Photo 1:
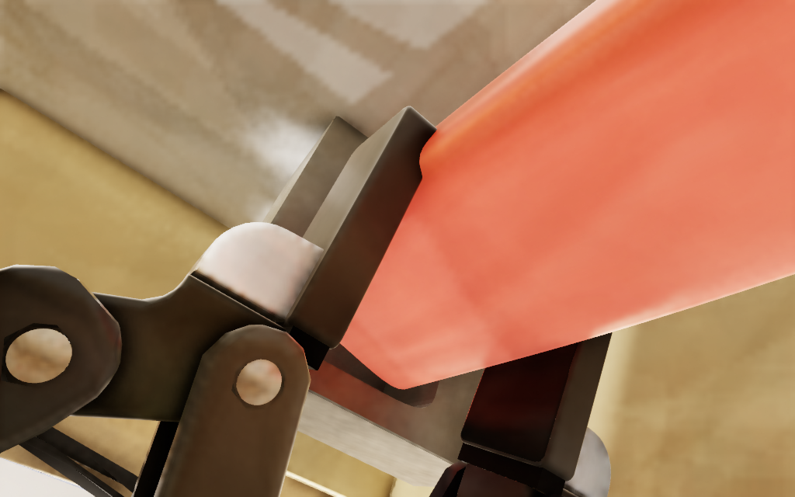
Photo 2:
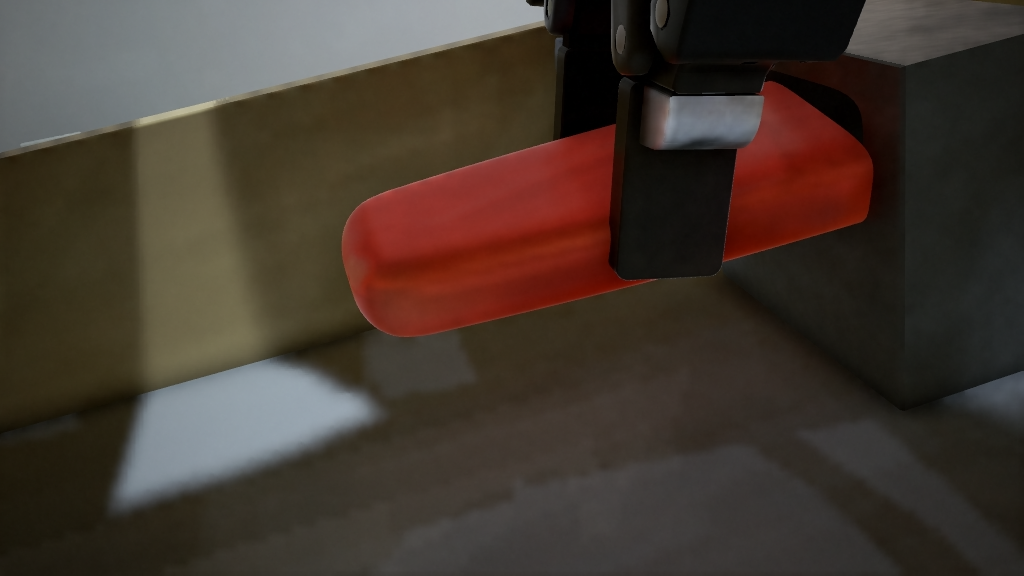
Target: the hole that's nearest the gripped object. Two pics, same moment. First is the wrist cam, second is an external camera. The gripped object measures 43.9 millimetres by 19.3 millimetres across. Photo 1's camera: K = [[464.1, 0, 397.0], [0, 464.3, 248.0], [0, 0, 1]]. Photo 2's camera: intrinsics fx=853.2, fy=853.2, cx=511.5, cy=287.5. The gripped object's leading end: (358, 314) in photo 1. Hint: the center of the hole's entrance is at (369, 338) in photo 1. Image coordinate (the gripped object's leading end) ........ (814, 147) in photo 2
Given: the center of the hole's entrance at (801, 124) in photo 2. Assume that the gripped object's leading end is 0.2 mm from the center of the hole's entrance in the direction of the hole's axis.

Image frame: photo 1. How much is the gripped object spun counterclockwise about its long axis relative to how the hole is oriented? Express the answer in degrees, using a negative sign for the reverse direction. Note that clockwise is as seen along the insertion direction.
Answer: -12
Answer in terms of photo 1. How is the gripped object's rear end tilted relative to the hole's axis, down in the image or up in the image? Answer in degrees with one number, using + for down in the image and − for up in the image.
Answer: 0
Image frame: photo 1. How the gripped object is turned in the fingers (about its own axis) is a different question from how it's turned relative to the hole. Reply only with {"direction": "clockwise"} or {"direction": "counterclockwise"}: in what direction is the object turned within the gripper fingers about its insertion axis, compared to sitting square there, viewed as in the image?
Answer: {"direction": "clockwise"}
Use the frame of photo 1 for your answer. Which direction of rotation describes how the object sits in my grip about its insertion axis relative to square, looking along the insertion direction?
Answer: Clockwise
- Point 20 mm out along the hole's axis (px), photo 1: (414, 317)
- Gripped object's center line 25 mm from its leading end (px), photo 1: (414, 283)
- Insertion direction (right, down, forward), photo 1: [-0.53, 0.37, 0.76]
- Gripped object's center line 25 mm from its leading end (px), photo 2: (711, 176)
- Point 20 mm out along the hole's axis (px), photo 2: (720, 147)
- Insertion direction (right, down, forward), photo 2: [0.95, -0.28, 0.14]
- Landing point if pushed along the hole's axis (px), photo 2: (815, 146)
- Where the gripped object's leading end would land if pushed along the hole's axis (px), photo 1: (358, 314)
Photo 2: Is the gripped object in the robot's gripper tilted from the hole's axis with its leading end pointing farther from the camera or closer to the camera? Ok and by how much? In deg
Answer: 0°
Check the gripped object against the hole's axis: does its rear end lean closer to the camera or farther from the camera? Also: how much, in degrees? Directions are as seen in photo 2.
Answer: 0°
